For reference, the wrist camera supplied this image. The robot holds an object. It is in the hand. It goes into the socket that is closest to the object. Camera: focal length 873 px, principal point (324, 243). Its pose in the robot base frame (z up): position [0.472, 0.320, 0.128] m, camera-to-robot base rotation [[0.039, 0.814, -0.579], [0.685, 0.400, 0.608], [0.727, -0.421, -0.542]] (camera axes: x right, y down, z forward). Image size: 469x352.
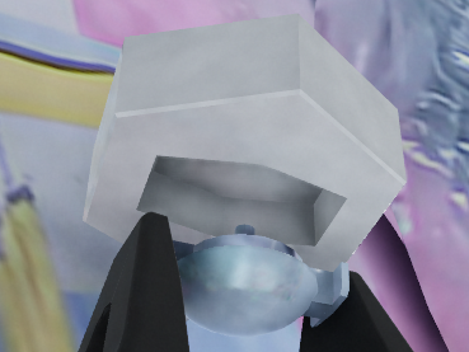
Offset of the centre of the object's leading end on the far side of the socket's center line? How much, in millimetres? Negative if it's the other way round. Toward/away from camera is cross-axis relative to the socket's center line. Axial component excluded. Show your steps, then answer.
Leading end at (244, 230), socket at (241, 204)
Gap along the axis ≈ 6.9 mm
Pushed straight in, it lands at (245, 198)
Its miss has a component of 5.6 px to the near side
Scale that way ≈ 3.53 px/mm
Offset = 5.6 / 3.53 = 1.6 mm
=> -1.6

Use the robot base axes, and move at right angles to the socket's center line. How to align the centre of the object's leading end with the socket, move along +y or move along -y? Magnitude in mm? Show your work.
Move right ≈ -0.6 mm, along [0.00, 0.75, 0.67]
Move to the far side ≈ 1.6 mm, along [0.00, 0.67, -0.75]
y: -0.6 × 0.75 + 1.6 × 0.67 = 0.6 mm
=> 0.6 mm +y

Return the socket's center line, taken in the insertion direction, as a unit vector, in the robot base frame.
[-1.00, 0.00, 0.00]

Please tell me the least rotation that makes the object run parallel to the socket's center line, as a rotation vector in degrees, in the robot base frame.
[0, -3, -1]

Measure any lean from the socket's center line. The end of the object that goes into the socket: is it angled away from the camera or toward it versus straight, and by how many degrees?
Toward the camera, 3°

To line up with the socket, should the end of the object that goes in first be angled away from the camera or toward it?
away

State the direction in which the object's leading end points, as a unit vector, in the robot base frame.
[-1.00, -0.01, 0.05]
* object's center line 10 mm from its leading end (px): (242, 280)
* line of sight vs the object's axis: 56 deg
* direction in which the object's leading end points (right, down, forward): [-0.01, -0.84, 0.54]
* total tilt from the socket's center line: 3 deg
